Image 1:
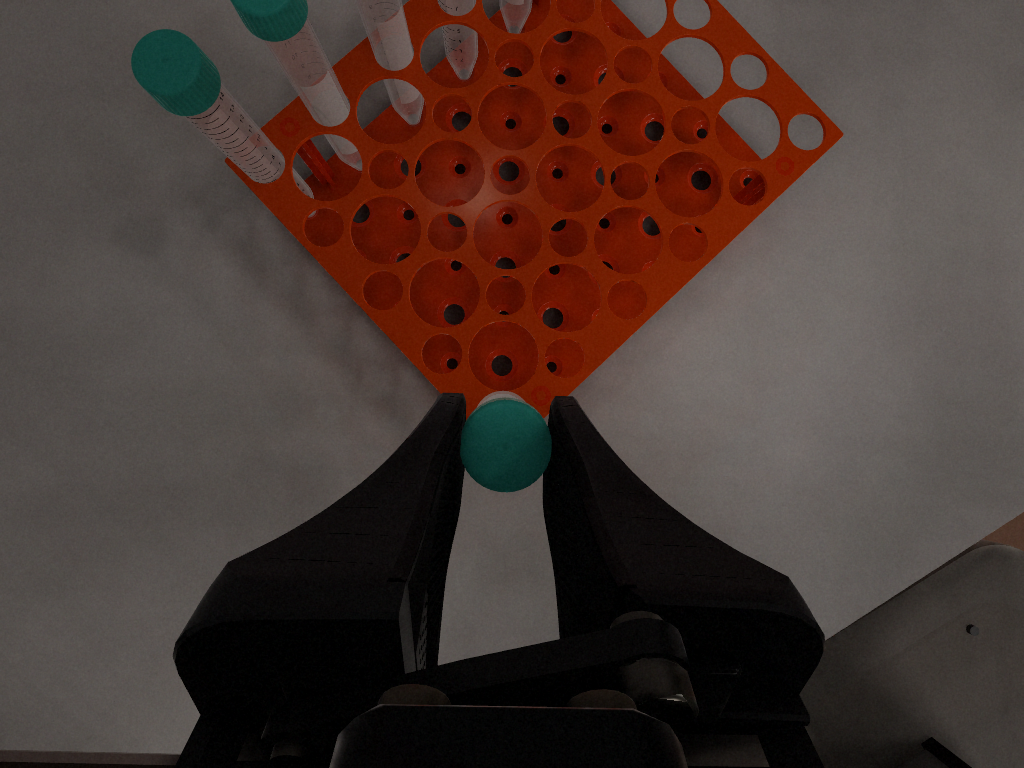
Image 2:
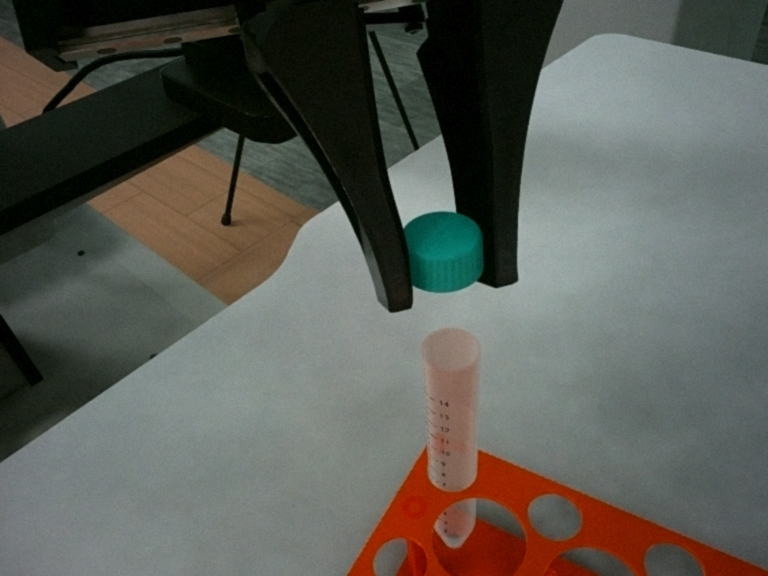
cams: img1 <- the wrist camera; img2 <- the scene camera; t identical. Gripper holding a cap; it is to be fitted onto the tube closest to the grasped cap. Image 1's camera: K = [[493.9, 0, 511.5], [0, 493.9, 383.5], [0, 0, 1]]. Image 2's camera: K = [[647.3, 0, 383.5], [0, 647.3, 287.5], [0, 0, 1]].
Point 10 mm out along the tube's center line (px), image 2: (450, 323)
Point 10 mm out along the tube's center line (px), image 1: (503, 420)
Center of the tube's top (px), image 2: (450, 349)
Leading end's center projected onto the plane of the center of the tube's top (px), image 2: (444, 338)
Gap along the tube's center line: 26.8 mm
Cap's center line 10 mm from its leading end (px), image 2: (441, 234)
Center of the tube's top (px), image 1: (502, 419)
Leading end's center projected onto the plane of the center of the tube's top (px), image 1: (503, 435)
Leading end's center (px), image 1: (505, 442)
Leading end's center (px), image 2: (442, 266)

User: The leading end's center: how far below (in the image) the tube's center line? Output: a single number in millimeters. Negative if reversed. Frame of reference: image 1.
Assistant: 4.6

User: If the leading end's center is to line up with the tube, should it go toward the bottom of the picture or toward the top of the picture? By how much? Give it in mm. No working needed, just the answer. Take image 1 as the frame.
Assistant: Up, 4.6 mm
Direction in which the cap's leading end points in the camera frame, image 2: [0.08, 0.75, 0.65]
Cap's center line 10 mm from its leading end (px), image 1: (505, 446)

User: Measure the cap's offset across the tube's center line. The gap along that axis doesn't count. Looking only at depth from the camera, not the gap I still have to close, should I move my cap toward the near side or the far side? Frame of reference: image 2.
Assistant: Toward the near side.

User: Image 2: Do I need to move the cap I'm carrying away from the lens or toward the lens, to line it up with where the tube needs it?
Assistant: I need to move it toward the lens.

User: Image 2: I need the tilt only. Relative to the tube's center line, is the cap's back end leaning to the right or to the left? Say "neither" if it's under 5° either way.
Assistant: neither
